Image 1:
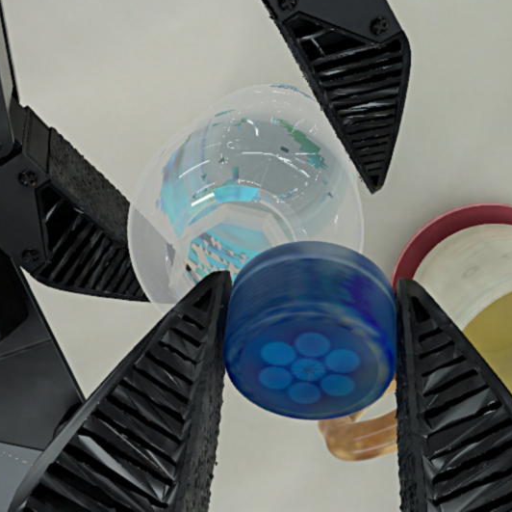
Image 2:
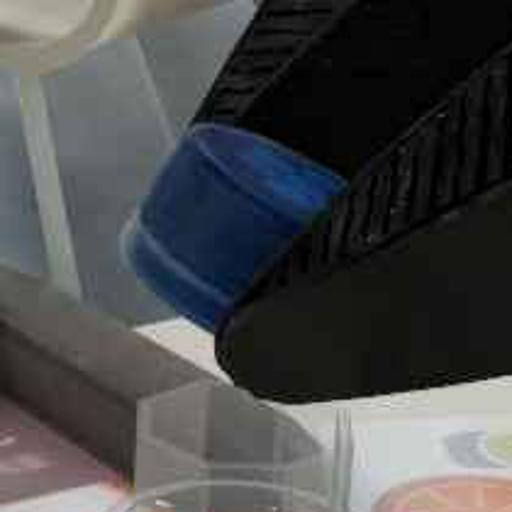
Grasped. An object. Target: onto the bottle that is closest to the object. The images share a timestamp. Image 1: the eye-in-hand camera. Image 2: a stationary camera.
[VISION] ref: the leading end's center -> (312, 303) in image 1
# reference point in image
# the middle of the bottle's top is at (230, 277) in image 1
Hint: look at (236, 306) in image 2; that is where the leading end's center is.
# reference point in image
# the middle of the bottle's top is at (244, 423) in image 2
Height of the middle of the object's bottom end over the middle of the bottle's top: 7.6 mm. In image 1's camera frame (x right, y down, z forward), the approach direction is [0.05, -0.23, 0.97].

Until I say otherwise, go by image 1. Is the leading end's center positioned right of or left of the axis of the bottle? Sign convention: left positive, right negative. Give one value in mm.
-16.5
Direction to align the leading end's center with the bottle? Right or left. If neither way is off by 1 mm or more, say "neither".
Left
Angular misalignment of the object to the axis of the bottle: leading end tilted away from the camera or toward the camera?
Toward
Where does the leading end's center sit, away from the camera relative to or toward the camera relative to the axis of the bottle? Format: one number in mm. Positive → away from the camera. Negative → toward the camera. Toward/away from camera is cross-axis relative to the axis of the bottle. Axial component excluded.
0.4
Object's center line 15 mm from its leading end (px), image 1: (308, 362)
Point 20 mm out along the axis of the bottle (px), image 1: (219, 310)
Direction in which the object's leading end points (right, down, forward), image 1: [0.09, -0.62, 0.78]
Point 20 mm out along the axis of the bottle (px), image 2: (254, 258)
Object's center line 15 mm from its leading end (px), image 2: (298, 197)
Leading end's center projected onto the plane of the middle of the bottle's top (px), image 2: (233, 365)
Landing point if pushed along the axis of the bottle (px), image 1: (311, 290)
